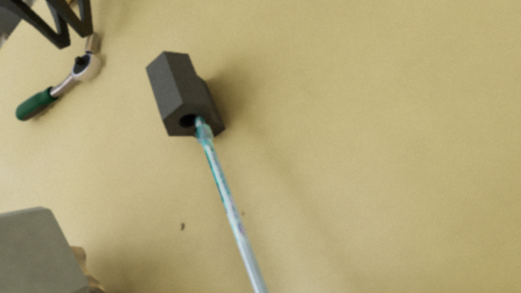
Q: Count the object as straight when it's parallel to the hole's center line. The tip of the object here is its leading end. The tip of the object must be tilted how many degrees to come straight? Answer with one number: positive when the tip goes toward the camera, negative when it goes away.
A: +5°

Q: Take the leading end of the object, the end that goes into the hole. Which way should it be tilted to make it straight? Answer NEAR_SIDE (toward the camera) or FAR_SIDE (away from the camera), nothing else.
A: NEAR_SIDE

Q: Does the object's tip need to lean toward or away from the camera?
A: It needs to lean toward the camera.

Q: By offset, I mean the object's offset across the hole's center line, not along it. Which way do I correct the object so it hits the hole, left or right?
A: left

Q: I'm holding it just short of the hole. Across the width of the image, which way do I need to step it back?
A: To the left.

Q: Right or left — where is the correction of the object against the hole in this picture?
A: Left
